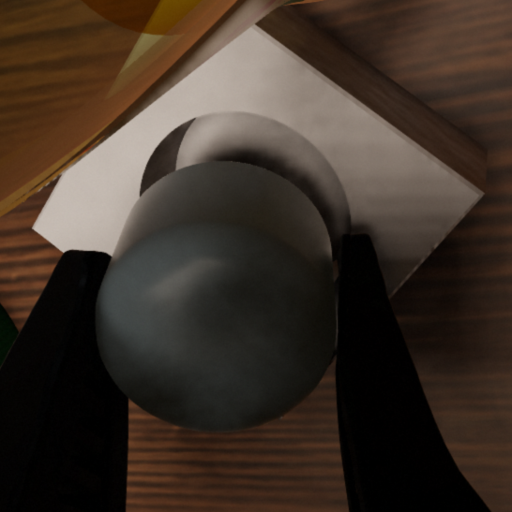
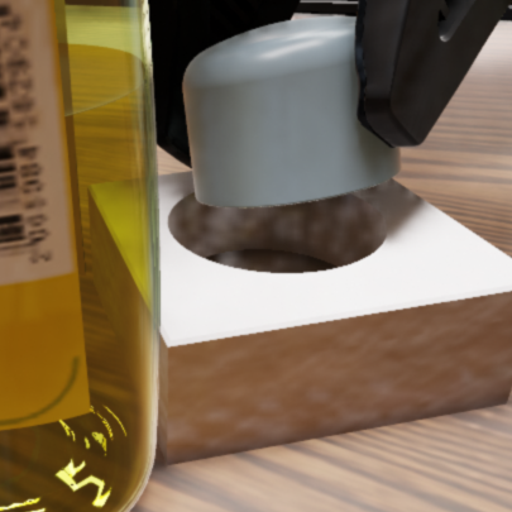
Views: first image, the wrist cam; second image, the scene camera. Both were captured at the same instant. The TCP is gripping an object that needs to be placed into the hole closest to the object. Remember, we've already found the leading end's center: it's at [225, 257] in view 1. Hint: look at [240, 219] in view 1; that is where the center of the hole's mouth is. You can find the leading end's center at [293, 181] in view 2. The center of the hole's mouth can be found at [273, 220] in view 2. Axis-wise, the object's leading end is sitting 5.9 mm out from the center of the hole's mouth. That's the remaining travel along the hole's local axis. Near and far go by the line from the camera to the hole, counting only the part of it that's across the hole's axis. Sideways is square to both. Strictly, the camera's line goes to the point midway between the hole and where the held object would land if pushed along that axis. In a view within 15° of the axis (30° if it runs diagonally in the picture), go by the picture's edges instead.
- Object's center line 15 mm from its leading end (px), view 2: [285, 93]
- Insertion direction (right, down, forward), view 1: [0.30, -0.30, 0.91]
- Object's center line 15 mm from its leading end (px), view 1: [217, 310]
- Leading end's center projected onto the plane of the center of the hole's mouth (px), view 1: [237, 242]
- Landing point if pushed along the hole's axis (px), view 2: [290, 212]
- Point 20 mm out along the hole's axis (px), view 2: [284, 107]
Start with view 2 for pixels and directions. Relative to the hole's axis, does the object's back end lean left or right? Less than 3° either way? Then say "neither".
Left
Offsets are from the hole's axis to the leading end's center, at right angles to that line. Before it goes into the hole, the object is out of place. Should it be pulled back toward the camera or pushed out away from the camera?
Pulled back
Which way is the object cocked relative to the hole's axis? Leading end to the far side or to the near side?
Near side
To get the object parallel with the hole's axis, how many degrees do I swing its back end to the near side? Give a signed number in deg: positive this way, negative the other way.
11
